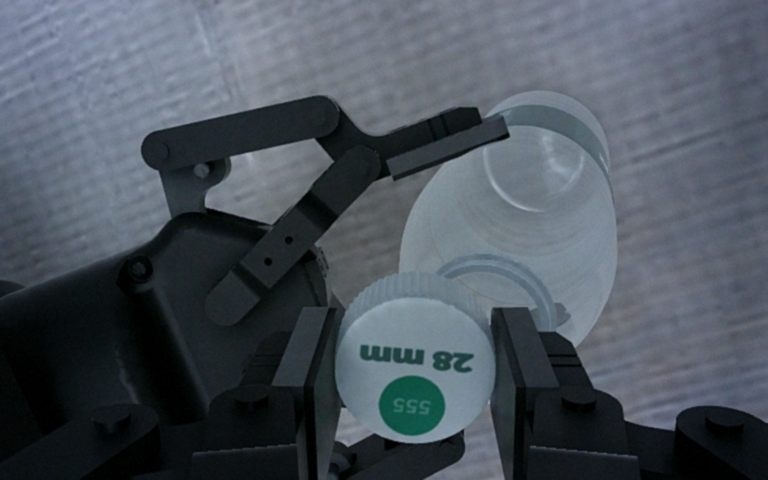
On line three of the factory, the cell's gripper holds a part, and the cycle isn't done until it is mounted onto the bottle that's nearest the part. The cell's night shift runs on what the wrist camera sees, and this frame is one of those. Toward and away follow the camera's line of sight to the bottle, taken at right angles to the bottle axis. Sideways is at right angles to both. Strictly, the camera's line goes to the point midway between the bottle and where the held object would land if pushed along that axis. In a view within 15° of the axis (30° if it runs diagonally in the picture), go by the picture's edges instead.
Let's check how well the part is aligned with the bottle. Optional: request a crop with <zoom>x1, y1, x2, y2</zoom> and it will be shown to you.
<zoom>240, 80, 630, 470</zoom>
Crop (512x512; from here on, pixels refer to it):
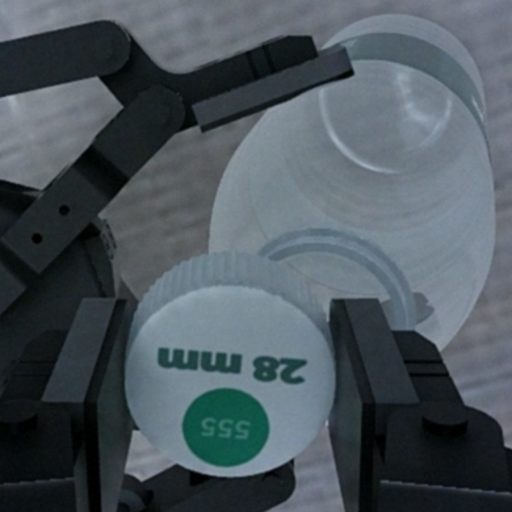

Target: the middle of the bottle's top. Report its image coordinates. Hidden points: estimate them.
(310, 352)

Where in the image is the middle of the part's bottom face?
(229, 346)

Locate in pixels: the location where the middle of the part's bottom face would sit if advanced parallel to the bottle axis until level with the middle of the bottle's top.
(244, 319)

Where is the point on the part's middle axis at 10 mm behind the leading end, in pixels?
(230, 373)

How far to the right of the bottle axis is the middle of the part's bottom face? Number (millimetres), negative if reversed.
-11.9

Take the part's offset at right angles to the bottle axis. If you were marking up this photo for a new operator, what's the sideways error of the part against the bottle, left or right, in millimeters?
Left, 11.9 mm

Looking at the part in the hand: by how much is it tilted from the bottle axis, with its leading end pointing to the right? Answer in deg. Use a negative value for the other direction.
-11.0

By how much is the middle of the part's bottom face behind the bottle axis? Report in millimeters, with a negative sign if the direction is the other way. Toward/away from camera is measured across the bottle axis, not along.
-0.5

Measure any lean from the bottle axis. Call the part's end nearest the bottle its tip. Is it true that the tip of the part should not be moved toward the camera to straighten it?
No

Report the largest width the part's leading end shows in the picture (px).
203 px

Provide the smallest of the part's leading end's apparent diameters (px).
188 px

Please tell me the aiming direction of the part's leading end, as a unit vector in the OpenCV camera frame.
[0.03, -0.26, 0.96]

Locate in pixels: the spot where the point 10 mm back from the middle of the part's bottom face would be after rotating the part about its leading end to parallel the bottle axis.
(215, 373)
